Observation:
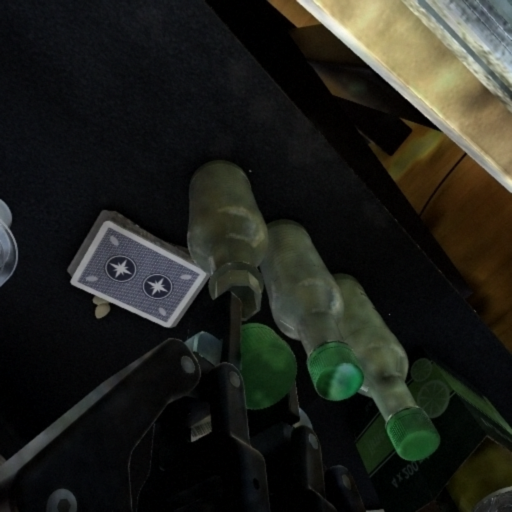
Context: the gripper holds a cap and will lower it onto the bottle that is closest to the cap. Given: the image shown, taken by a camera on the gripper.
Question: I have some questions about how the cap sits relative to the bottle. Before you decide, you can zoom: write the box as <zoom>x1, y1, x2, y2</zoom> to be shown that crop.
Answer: <zoom>170, 240, 370, 440</zoom>
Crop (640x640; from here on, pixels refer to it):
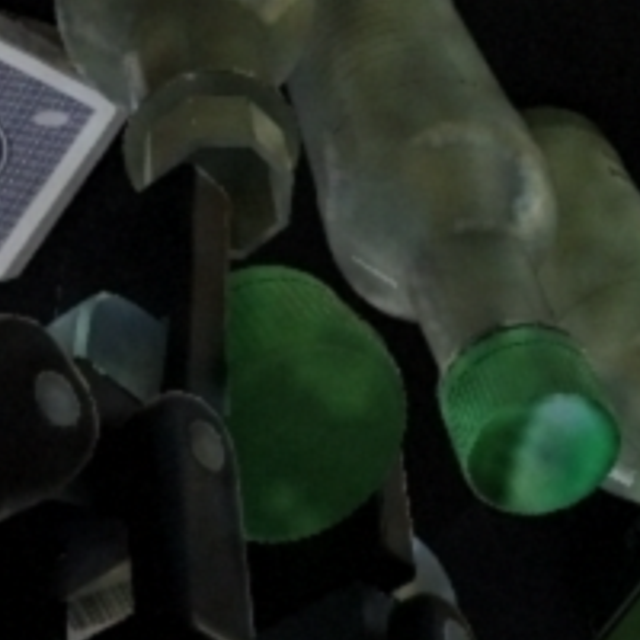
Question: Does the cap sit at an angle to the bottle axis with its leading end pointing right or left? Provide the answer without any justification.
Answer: Left
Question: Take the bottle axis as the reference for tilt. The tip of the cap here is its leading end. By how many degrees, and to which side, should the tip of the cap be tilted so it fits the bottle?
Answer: 15° to the right
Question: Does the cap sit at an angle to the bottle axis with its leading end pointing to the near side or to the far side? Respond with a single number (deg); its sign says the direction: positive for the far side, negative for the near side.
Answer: 7
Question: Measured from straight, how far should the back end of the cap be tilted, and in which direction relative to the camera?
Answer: 7°, away from the camera
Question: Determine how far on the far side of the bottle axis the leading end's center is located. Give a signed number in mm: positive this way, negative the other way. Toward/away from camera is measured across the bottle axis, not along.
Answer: -0.1
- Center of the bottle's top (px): [220, 198]
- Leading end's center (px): [249, 369]
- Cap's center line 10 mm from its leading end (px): [282, 413]
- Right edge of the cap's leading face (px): [351, 334]
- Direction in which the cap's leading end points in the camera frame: [-0.37, -0.28, 0.89]
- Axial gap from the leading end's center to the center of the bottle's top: 36.8 mm
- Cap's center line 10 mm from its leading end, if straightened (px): [260, 428]
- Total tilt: 17°
